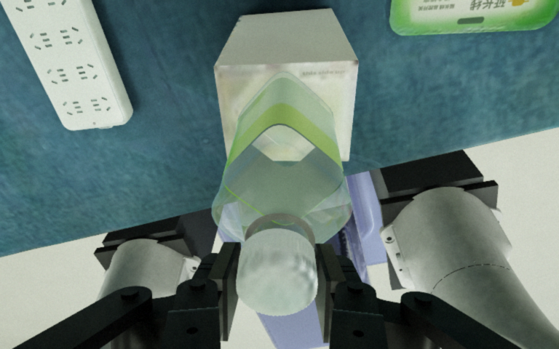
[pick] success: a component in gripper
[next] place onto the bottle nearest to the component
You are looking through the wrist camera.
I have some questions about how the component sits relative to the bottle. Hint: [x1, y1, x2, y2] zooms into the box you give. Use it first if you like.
[230, 200, 350, 320]
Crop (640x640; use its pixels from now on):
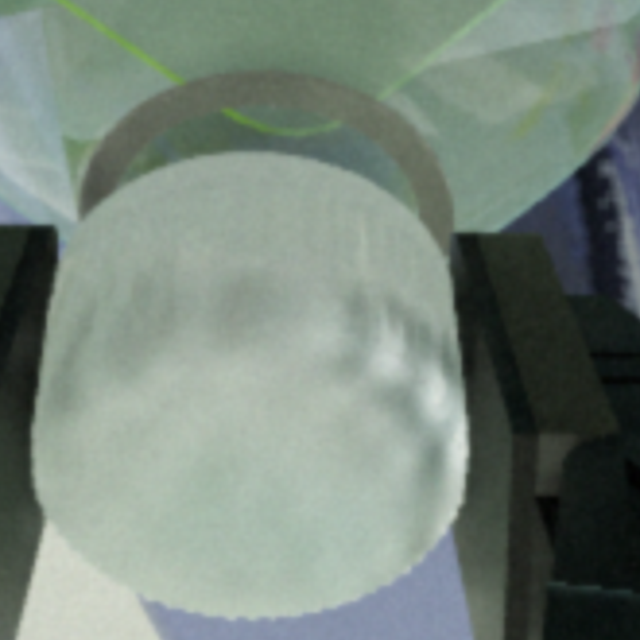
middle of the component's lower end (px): (253, 308)
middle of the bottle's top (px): (265, 225)
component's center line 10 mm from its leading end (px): (250, 402)
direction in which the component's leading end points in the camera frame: [0.01, -0.50, 0.86]

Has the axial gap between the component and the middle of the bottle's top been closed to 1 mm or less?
no
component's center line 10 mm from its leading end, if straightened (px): (248, 407)
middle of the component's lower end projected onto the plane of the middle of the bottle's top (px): (258, 209)

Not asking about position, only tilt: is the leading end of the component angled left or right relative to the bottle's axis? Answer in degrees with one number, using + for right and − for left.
-1.0

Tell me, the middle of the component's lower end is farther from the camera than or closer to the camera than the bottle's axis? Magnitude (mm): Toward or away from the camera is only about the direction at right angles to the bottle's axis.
1.8 mm closer

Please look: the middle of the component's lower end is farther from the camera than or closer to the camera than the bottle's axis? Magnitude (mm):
1.8 mm closer

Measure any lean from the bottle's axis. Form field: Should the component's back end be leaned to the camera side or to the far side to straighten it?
The back end should be leaned 3.2° to the far side.

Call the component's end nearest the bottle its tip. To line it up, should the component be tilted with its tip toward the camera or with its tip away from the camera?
Tilt it 3.2° with its tip toward the camera.

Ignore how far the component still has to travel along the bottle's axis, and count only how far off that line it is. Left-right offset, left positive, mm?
0.7 mm

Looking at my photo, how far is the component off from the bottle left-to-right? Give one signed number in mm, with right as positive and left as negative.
-0.7 mm
